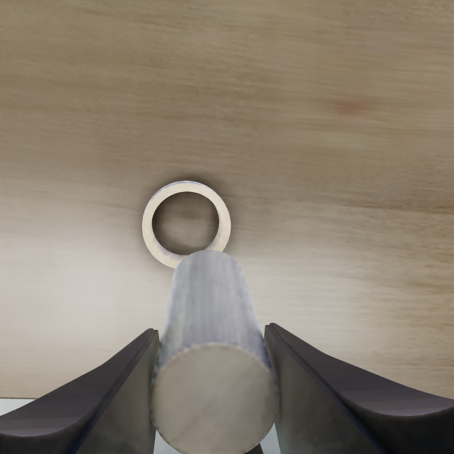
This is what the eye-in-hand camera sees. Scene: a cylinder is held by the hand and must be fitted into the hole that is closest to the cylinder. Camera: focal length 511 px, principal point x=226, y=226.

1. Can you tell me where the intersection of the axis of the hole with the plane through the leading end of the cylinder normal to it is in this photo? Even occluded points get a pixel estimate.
x=191, y=241
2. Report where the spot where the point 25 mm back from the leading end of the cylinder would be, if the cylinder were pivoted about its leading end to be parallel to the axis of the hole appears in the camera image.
x=215, y=304
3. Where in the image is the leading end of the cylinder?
x=208, y=285
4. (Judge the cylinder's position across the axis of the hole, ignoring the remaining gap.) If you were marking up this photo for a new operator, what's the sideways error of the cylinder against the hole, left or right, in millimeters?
Right, 6.8 mm
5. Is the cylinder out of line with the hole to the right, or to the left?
right
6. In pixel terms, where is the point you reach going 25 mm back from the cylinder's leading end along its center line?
x=210, y=306
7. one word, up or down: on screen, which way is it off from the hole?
down
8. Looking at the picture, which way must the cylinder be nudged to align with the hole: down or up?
Up
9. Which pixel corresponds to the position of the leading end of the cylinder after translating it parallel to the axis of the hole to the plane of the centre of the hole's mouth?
x=202, y=264
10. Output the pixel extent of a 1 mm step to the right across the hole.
2.2
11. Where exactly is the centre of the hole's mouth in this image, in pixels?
x=186, y=227
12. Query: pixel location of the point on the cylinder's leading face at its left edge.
x=171, y=285
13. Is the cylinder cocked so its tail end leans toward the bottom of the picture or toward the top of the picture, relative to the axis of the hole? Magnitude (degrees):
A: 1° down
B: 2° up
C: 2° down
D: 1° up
C
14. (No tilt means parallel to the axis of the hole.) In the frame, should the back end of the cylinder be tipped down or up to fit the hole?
up
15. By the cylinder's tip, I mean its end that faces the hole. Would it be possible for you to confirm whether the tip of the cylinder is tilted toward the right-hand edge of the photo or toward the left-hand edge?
It is tilted toward the right-hand edge.
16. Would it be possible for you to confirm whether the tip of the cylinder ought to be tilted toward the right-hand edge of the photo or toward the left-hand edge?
It ought to be tilted toward the left-hand edge.
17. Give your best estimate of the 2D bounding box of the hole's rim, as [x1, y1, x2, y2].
[151, 191, 222, 261]
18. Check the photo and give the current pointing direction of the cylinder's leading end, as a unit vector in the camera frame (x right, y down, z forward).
[-0.05, -0.19, 0.98]
